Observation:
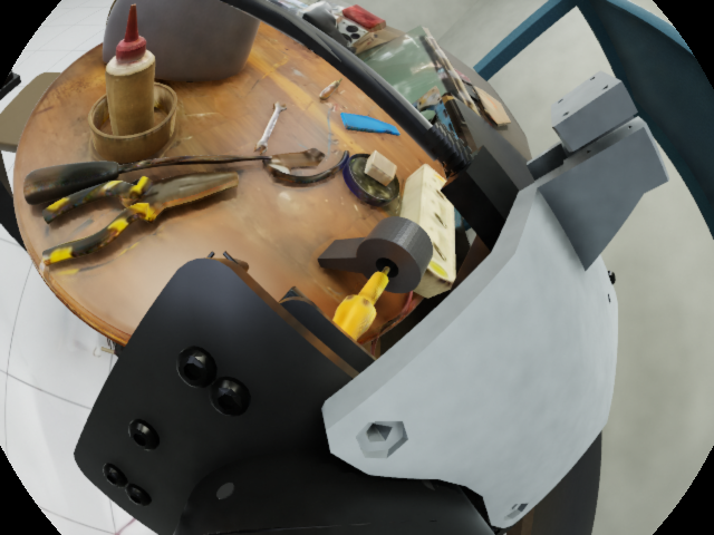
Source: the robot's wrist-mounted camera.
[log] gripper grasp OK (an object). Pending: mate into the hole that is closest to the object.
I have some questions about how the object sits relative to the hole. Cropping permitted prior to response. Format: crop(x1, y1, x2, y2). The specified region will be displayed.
crop(330, 210, 450, 330)
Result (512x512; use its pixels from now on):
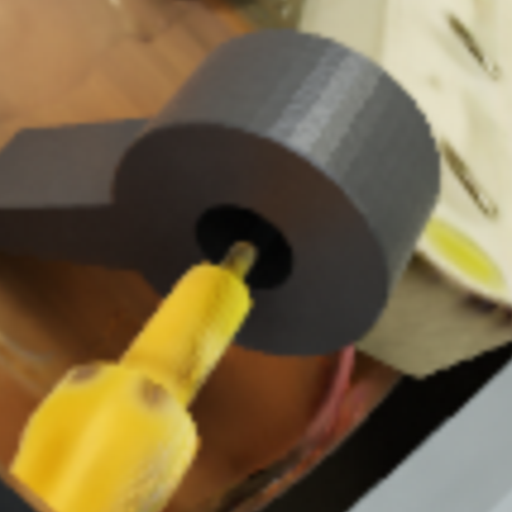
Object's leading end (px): (244, 251)
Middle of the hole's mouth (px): (243, 248)
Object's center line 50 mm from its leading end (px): (97, 469)
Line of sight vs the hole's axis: 49°
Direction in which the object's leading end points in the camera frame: [0.46, -0.58, 0.67]
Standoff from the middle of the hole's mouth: 0 mm
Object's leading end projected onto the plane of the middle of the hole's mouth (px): (245, 250)
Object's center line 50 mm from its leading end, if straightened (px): (90, 480)
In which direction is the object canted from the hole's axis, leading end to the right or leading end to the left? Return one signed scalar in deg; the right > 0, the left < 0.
0
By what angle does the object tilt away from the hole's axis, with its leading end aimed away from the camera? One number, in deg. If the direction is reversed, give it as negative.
4
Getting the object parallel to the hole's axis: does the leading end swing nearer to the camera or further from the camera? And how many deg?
Nearer, 4°
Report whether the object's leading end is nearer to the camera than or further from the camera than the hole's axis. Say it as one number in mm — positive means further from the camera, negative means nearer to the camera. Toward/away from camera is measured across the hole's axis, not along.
0
